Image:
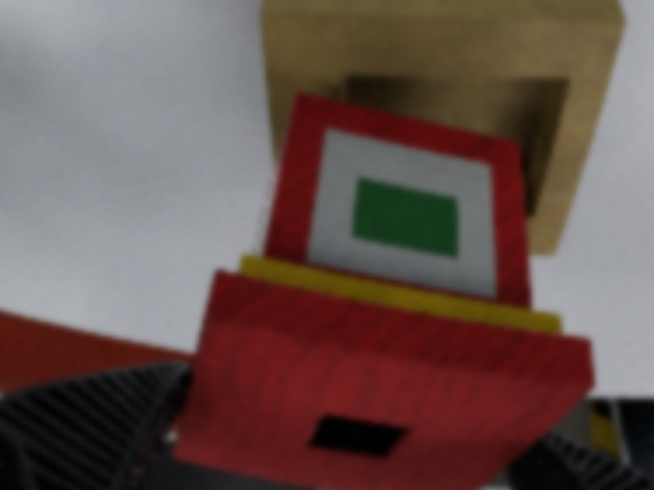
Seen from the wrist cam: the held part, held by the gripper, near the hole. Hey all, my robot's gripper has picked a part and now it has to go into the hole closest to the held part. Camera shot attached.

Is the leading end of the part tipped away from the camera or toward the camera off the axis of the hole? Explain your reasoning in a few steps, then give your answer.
Leading end at [379, 189]
50 mm back along its center line: [364, 362]
If it were straight, that would be at [374, 367]
The difference has a component of 4.4 px toward the camera
At about 2.03 px/mm, that's 4.4 / 2.03 = 2.2 mm
Its back end leans asin(2.2 / 50) = 3° that way, so its leading end points away from the camera
Answer: Away

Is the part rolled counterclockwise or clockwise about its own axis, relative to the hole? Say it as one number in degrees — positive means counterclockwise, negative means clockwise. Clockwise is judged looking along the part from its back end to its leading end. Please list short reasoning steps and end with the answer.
Across its leading end, its midline runs from [275, 165] to [480, 210]
Matched to the hole, that would run from [273, 182] to [486, 194]
So it's rolled about 14° clockwise
Answer: -14

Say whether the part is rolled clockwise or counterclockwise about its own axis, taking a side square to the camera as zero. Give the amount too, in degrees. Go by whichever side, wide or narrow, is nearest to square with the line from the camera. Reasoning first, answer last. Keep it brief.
Across its leading end, its midline runs from [275, 165] to [480, 210]
Square to the camera, that would run from [273, 180] to [486, 195]
So it's rolled about 13° clockwise
Answer: Clockwise, 13 degrees

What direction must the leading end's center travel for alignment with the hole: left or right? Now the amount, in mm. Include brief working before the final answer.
Leading end at [379, 189], hole at [448, 153]
Gap along the axis ≈ 13.4 mm
Pushed straight in, it lands at [380, 149]
Its miss has a component of 67.7 px left
Scale that way ≈ 3.79 px/mm
Offset = 67.7 / 3.79 = 17.9 mm
Answer: Right, 17.9 mm

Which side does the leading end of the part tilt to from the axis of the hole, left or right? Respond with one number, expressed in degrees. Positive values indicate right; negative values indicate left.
2

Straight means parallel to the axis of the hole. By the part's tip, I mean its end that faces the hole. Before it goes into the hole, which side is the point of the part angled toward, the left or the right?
It's angled toward the right.

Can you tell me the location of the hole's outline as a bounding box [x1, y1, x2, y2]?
[342, 74, 570, 216]

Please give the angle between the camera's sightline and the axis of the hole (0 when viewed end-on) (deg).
49 degrees
